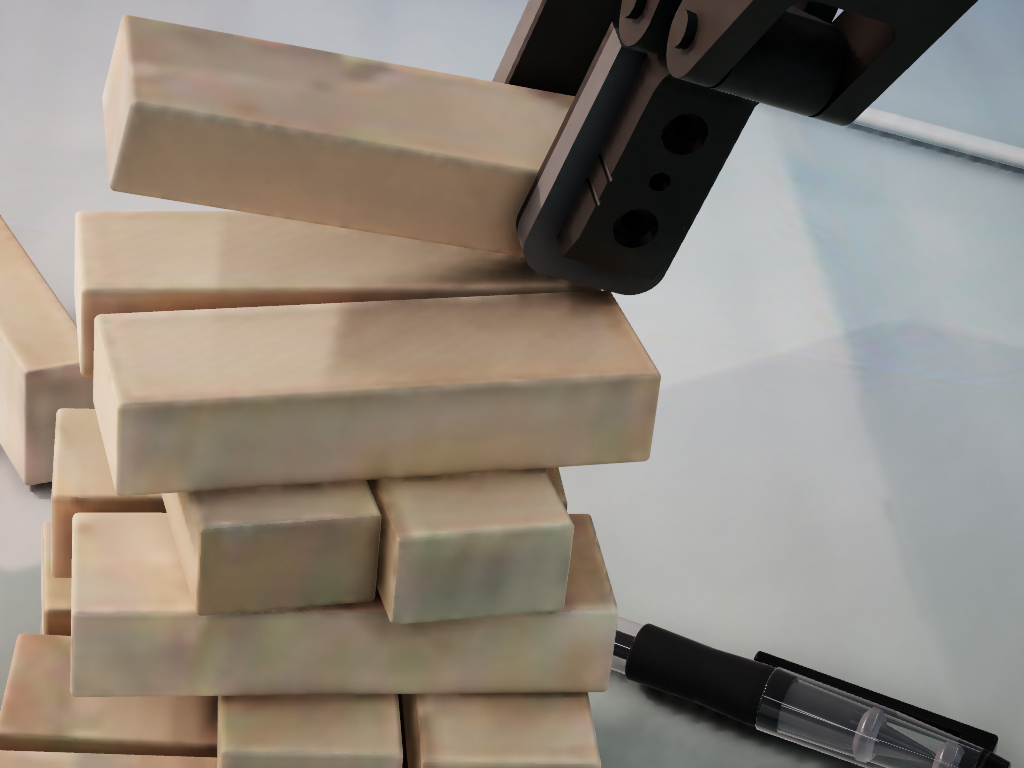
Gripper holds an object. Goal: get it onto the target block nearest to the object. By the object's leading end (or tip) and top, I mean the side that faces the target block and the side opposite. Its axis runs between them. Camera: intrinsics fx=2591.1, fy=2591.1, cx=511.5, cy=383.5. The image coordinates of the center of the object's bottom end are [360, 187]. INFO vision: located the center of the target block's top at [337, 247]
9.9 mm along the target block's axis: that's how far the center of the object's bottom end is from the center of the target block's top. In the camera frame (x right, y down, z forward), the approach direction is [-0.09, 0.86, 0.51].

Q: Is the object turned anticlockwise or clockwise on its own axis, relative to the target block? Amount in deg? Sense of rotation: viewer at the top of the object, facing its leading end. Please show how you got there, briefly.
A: Across its leading end, its midline runs from [104, 144] to [601, 227]
Matched to the target block, that would run from [104, 142] to [602, 228]
So it's rolled about 1° anticlockwise
Final answer: anticlockwise, 1°
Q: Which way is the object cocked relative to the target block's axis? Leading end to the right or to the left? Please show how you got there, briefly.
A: Leading end at [360, 187]
10 mm back along its center line: [379, 129]
If it were straight, that would be at [365, 124]
The difference has a component of 14.0 px to the right
At about 7.0 px/mm, that's 14.0 / 7.0 = 2.0 mm
Its top leans asin(2.0 / 10) = 12° that way, so its leading end points to the left
Final answer: left
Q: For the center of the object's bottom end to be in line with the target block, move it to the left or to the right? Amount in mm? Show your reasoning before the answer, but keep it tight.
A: Leading end at [360, 187], target block at [337, 247]
Gap along the axis ≈ 9.9 mm
Pushed straight on, it lands at [356, 247]
Its miss has a component of 19.4 px to the right
Scale that way ≈ 6.82 px/mm
Offset = 19.4 / 6.82 = 2.8 mm
Final answer: left, 2.8 mm
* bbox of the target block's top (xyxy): [72, 207, 606, 291]
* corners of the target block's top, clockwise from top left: [72, 207], [571, 208], [606, 288], [78, 291]
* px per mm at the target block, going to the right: 6.8
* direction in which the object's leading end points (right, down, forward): [-0.29, 0.78, 0.55]
